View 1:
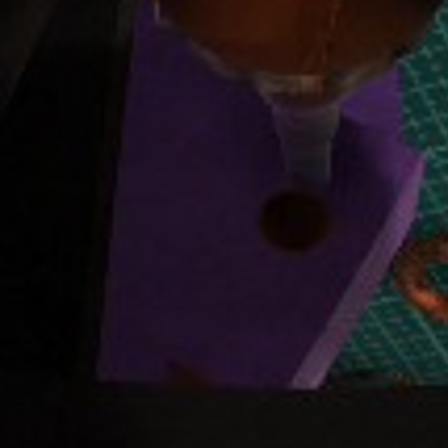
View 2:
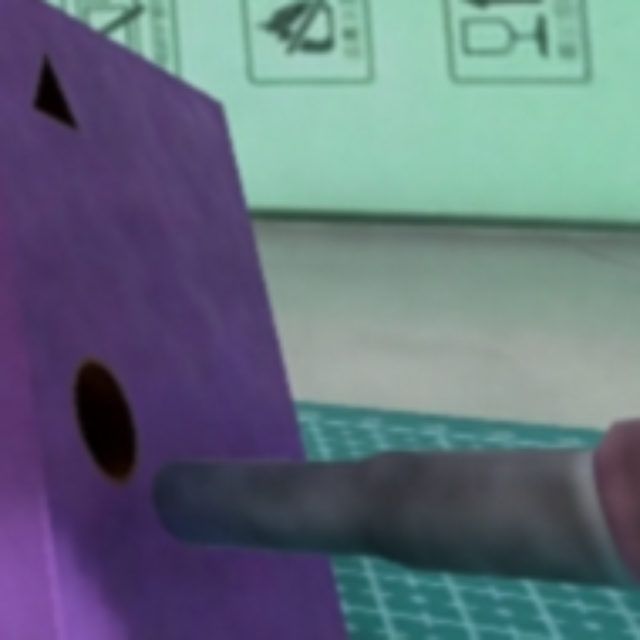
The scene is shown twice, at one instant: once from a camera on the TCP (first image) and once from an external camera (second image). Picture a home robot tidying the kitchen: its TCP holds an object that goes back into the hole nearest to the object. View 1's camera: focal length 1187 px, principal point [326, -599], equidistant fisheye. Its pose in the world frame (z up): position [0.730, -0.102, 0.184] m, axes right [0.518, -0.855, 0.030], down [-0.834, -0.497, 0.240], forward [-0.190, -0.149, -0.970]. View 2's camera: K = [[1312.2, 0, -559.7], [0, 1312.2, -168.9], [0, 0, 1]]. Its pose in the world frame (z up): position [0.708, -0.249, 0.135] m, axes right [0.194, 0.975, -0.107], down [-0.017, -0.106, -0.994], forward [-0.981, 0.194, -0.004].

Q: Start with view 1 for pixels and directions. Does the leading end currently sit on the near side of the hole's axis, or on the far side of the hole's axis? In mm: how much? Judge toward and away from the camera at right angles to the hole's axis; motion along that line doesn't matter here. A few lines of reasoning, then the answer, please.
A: View 1: leading end at [307, 174], hole at [294, 220]
View 2: leading end at [166, 501], hole at [105, 419]
Let g be the gap along the axis, d the offset away from view 1's camera, and s the offset to the right in view 1
s ≈ 2.3 mm
In view 1 it looks 6.8 mm out along the axis: 0.33 g + 0.95 d - 0.02 s = 6.8
In view 2 it looks 3.1 mm out along the axis: 0.89 g + 0.16 d - 0.42 s = 3.1
Solving: g = 3.5 mm, d = 6.0 mm
Answer: 6.0 mm to the far side

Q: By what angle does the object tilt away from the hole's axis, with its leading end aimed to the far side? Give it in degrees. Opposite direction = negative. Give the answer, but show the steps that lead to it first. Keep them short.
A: Leading end at [307, 174]
30 mm back along its center line: [304, 79]
If it were straight, that would be at [304, 88]
The difference has a component of 10.0 px to the far side
At about 7.1 px/mm, that's 10.0 / 7.1 = 1.4 mm
Its tail end leans asin(1.4 / 30) = 3° that way, so its leading end points to the near side
Answer: -3
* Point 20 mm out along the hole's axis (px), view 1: [290, 172]
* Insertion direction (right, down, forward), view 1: [0.00, 0.85, 0.52]
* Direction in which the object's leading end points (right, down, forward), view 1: [0.00, 0.88, 0.48]
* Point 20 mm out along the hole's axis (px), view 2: [358, 404]
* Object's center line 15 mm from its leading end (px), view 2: [370, 508]
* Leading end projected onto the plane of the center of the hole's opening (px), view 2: [126, 502]
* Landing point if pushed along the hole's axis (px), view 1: [308, 182]
